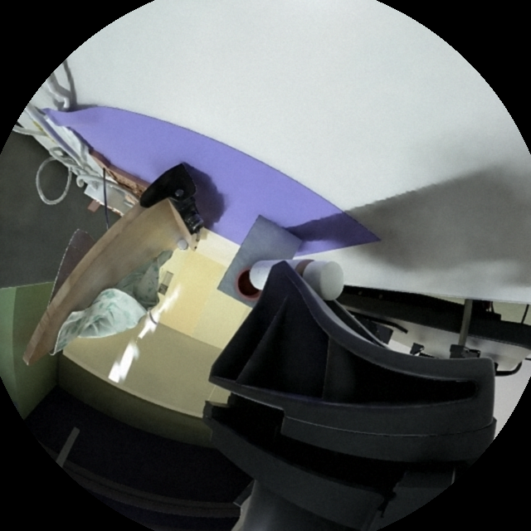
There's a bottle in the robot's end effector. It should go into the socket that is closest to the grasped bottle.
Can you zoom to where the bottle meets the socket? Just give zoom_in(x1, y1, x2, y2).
zoom_in(210, 200, 350, 340)
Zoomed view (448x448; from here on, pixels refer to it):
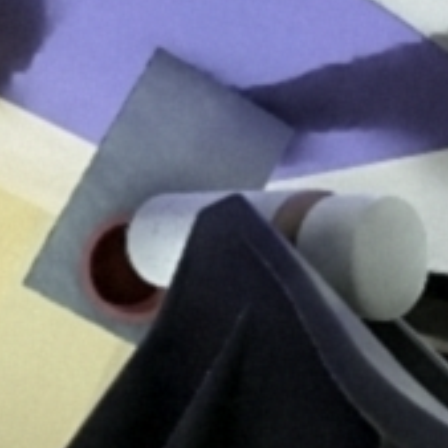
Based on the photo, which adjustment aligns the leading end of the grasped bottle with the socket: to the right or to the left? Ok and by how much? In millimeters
left, 6 mm
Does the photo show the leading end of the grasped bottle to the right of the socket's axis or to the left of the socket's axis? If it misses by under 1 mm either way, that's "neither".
right
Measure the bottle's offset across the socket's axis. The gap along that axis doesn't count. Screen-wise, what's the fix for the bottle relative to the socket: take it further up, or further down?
Take it further down on the screen.
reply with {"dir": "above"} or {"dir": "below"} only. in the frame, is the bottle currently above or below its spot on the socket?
{"dir": "above"}
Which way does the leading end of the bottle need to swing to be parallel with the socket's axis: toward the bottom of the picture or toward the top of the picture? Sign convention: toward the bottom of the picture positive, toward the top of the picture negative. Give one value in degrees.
+3
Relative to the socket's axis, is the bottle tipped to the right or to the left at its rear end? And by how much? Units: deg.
right, 19°
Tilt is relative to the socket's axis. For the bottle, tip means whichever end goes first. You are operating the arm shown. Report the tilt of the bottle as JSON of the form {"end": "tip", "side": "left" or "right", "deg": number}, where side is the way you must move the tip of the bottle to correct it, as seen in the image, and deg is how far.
{"end": "tip", "side": "right", "deg": 19}
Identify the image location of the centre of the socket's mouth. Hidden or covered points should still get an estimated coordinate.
[135, 267]
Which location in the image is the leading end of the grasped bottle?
[161, 239]
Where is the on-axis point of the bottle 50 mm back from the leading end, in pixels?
[286, 250]
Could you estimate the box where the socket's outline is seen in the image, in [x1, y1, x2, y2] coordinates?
[89, 220, 181, 313]
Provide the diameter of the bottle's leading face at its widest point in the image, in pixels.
88 px
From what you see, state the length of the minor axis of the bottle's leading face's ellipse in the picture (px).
77 px
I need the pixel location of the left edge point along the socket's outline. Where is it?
[89, 267]
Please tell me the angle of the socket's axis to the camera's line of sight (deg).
9°
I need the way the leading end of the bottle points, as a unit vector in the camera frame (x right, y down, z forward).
[-0.51, 0.00, 0.86]
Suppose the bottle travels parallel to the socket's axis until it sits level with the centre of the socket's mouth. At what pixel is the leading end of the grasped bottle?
[158, 240]
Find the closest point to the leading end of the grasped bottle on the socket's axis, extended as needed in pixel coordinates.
[138, 267]
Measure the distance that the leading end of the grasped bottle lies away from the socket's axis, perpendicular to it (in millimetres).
10 mm
